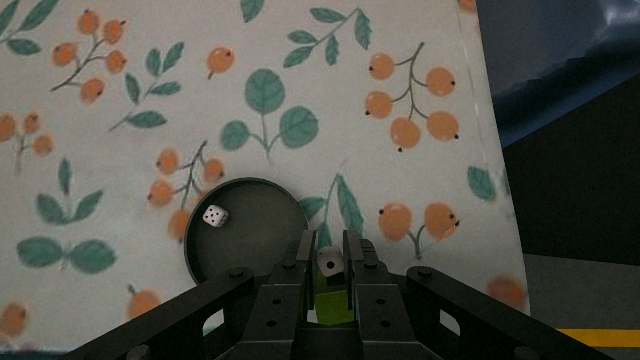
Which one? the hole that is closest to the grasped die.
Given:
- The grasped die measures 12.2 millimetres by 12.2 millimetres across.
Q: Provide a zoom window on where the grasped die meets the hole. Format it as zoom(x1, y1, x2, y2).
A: zoom(290, 230, 390, 330)
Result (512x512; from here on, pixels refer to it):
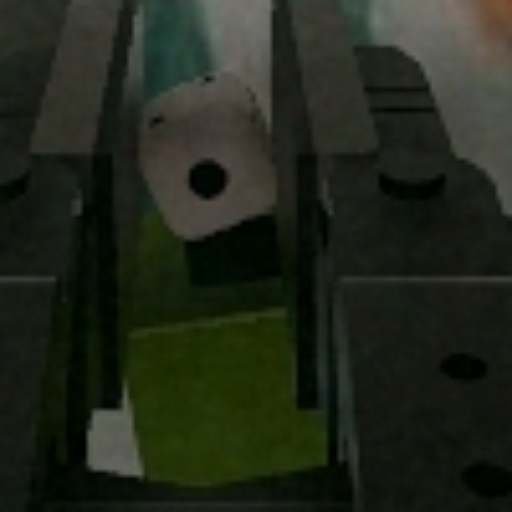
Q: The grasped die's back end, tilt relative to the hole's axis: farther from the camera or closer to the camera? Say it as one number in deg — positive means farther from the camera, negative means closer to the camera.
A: 0
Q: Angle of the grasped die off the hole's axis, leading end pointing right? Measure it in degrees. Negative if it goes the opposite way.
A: 15
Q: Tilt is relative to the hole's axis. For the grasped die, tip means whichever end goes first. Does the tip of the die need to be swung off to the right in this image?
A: No.
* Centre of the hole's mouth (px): (252, 247)
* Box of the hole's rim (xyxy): [183, 207, 326, 291]
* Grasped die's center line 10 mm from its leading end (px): (191, 118)
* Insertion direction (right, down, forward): [0.17, 0.98, 0.13]
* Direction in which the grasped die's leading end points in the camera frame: [0.41, 0.90, 0.13]
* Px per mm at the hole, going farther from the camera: 4.5
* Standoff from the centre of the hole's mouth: 5.6 mm
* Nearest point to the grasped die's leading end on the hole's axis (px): (243, 195)
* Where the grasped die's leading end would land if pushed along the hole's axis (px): (242, 258)
